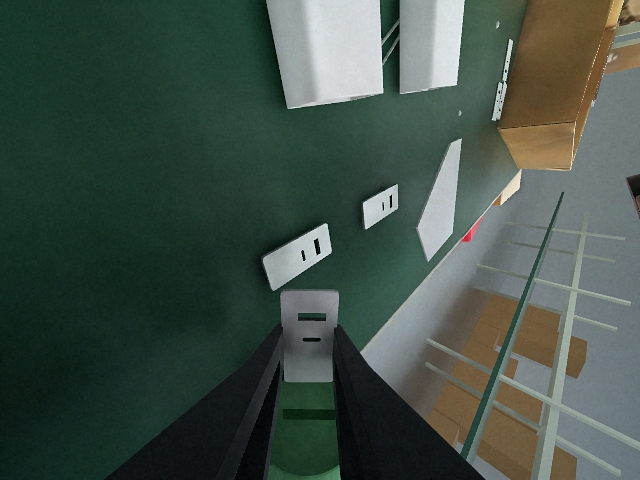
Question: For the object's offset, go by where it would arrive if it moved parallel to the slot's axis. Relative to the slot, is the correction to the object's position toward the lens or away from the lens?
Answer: Toward the lens
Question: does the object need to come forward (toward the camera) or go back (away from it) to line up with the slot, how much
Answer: forward, 2.6 mm
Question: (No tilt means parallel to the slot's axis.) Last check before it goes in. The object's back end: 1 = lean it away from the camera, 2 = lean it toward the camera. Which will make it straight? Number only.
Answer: 1
